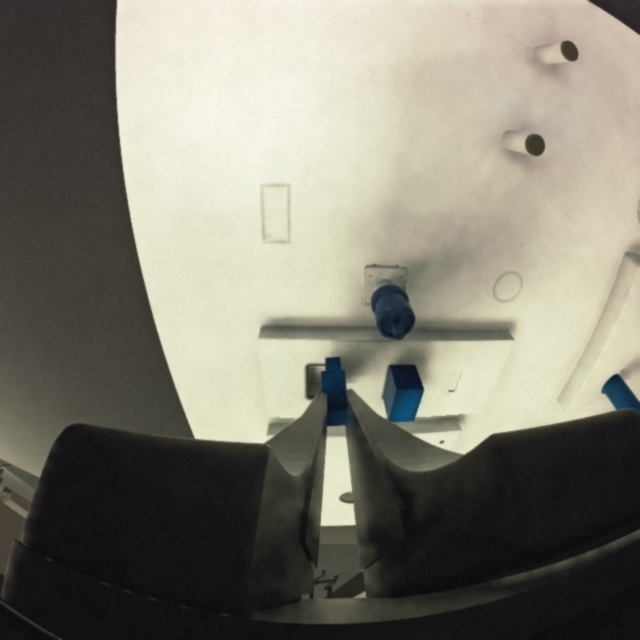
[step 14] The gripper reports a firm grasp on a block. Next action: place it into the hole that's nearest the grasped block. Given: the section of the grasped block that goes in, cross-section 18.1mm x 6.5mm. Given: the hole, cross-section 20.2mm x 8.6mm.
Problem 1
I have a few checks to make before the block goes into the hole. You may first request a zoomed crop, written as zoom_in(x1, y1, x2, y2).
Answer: zoom_in(290, 340, 400, 450)
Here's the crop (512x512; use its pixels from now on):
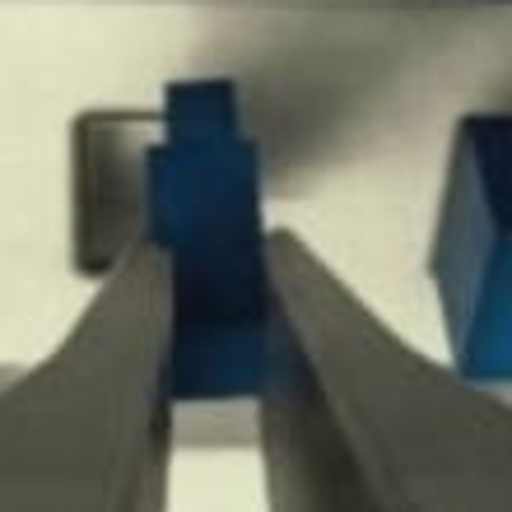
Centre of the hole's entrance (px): (132,200)
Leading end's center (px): (207,152)
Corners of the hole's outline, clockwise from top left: (86,121), (180,122), (173,271), (87,270)
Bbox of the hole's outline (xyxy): [86, 121, 180, 271]
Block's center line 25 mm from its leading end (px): (216,355)
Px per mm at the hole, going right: 10.4
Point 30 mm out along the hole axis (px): (132,450)
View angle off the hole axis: 44°
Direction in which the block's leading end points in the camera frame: [0.01, -0.54, 0.84]
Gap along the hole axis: 0.3 mm
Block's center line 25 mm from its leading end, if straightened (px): (219,357)
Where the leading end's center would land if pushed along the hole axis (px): (207,149)
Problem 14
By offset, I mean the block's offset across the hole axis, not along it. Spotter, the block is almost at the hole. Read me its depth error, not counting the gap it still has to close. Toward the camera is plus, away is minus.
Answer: +6.3 mm
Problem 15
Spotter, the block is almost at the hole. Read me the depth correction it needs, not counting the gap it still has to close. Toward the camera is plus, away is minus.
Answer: -6.3 mm
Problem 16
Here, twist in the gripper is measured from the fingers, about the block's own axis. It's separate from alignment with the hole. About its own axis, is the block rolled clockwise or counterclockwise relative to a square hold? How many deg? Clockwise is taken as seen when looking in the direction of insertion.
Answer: Counterclockwise, 6°
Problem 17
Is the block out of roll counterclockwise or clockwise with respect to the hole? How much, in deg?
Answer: Counterclockwise, 8°
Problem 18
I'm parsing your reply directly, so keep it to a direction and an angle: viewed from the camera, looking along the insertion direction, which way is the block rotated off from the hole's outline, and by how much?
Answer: counterclockwise 8°
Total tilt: 1°
